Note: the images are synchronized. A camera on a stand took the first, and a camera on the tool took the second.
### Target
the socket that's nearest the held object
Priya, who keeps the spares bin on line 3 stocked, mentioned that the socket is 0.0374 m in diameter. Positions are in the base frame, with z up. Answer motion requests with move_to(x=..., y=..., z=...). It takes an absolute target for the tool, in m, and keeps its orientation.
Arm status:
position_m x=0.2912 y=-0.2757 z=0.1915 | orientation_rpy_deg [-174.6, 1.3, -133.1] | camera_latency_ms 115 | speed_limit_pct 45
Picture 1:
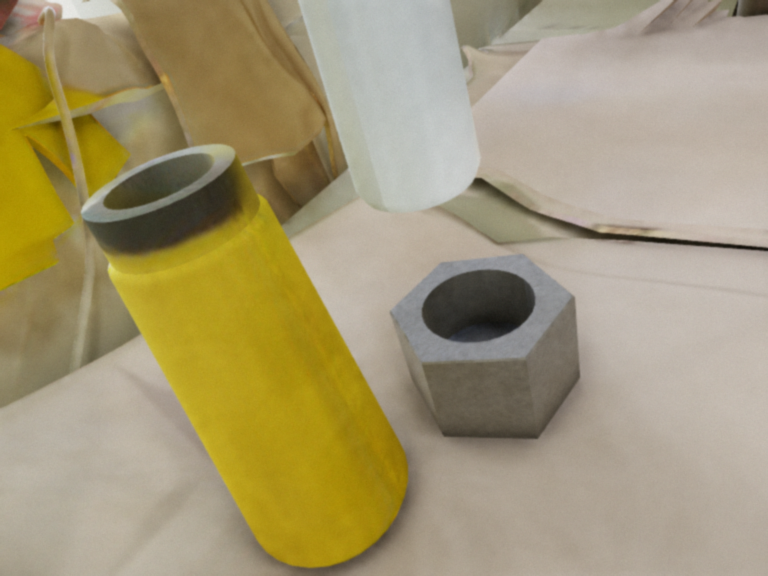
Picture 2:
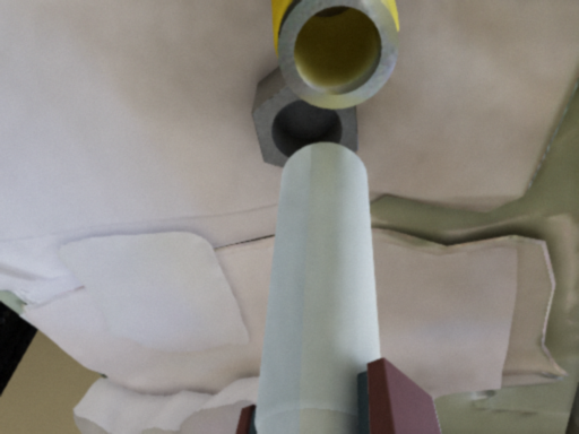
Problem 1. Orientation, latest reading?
[-174.6, 1.3, -133.1]
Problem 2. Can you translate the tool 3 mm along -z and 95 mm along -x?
move_to(x=0.1962, y=-0.2757, z=0.1885)
